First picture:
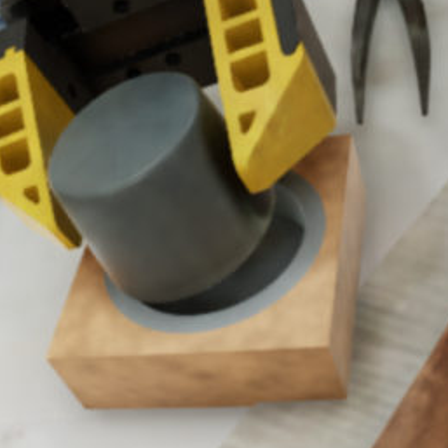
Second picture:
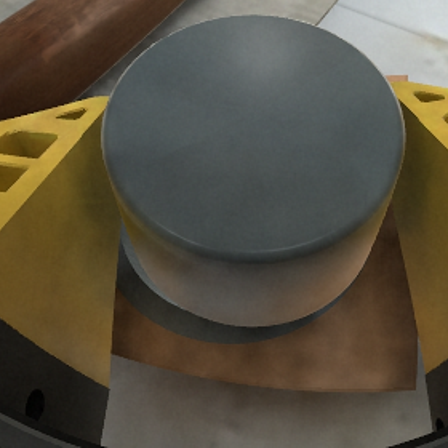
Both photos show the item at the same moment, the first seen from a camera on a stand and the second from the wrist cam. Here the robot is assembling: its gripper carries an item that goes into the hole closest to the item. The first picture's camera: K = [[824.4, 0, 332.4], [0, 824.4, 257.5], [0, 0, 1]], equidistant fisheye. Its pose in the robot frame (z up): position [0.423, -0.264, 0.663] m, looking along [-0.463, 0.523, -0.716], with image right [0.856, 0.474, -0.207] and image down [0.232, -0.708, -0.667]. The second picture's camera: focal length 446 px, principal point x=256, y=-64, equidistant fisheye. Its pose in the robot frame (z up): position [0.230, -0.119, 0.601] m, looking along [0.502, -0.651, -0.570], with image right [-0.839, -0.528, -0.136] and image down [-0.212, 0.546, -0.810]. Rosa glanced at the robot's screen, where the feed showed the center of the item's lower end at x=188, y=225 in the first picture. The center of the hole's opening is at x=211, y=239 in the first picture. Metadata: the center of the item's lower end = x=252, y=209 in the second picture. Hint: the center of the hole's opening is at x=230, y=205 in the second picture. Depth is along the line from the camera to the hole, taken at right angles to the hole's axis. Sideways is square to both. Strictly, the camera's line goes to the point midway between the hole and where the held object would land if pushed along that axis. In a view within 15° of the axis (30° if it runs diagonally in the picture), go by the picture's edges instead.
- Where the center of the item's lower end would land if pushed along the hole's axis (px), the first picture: x=193, y=236
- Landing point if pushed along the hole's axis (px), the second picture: x=255, y=215
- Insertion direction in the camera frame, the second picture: [0.14, 0.81, 0.57]
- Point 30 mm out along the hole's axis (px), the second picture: x=204, y=154
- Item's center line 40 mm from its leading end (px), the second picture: x=253, y=123

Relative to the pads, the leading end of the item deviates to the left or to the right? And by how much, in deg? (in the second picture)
Left, 3°
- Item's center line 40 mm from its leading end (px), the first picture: x=125, y=138

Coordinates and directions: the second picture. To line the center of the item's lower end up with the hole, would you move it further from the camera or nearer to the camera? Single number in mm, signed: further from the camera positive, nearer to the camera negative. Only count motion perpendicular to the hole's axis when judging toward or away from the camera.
5.6
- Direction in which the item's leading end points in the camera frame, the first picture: [0.35, 0.60, 0.72]
